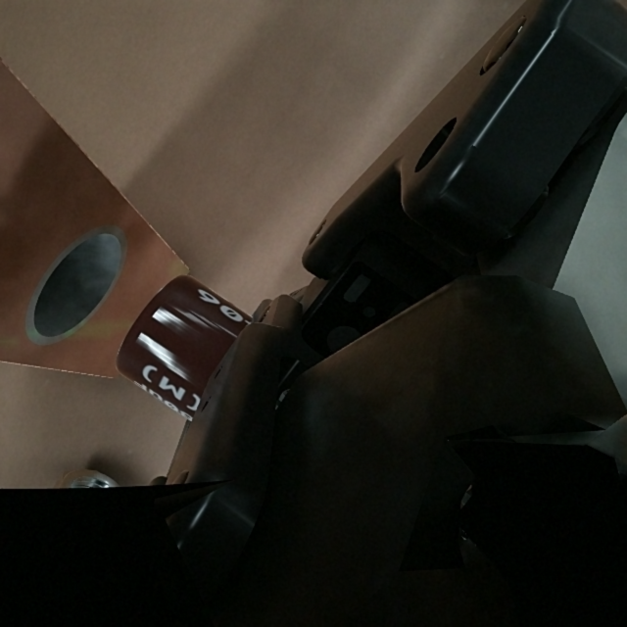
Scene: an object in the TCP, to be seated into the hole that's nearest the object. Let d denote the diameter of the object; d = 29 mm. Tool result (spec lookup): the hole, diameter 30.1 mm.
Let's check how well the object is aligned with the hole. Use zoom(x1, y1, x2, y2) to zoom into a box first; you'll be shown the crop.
zoom(20, 170, 280, 430)
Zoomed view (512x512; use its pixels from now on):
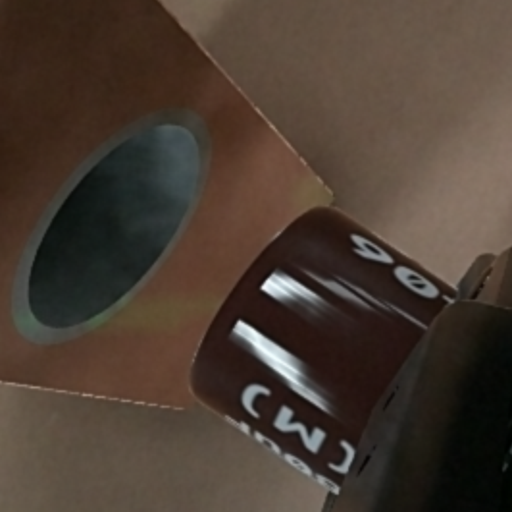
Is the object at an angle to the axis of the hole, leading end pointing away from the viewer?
no
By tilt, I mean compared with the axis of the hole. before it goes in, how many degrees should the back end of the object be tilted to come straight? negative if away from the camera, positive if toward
+5°
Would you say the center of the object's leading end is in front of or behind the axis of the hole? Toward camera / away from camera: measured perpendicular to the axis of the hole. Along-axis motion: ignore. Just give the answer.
in front
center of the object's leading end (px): [260, 297]
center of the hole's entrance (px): [119, 227]
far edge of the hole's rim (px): [161, 253]
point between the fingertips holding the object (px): [474, 414]
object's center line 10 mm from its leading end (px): [326, 341]
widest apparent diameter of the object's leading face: 236 px
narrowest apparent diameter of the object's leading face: 56 px
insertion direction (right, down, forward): [-0.85, -0.53, 0.09]
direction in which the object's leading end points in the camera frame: [-0.83, -0.56, 0.01]
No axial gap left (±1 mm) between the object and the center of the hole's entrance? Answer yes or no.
no
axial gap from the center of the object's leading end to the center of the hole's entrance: 20.9 mm
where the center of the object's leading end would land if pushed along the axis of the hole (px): [123, 209]
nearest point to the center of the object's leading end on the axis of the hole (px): [254, 314]
